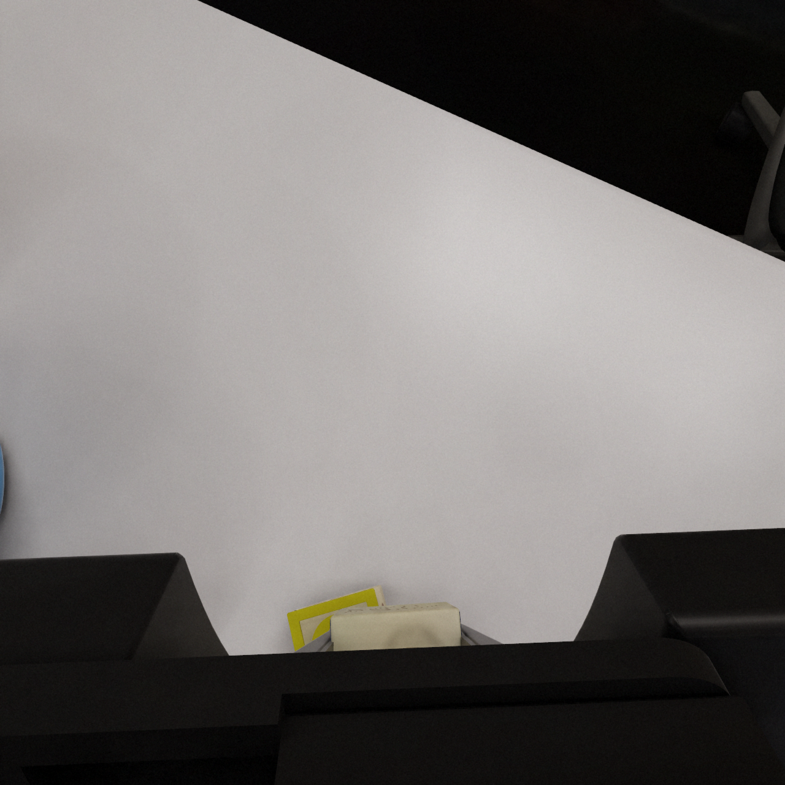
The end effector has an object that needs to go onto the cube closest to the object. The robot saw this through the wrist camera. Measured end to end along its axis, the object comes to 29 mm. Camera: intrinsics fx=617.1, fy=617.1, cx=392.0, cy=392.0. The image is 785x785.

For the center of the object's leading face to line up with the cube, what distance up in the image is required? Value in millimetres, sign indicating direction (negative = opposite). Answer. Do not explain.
-0.6
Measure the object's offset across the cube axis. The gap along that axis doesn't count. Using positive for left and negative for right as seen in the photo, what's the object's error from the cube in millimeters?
-19.6 mm
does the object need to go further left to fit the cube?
yes
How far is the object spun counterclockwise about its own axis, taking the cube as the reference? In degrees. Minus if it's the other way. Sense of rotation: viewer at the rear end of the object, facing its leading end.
-12
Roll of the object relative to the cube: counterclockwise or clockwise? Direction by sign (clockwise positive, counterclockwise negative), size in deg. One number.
12
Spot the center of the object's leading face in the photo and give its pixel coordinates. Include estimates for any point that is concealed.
(397, 663)
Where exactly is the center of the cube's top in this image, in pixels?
(341, 647)
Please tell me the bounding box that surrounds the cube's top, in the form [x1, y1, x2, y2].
[285, 587, 398, 710]
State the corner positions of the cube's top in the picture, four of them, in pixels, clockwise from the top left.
(285, 613), (373, 587), (398, 683), (307, 710)
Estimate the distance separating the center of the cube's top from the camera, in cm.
21.1 cm
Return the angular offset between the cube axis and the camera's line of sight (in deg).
11
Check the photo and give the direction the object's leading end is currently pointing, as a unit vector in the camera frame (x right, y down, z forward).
[0.00, 0.28, 0.96]
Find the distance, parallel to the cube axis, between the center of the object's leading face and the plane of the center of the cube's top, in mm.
Can't tell exactly from nearly end-on: about 17 to 39 mm. A side view would help.
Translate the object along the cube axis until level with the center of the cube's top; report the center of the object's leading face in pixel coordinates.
(403, 646)
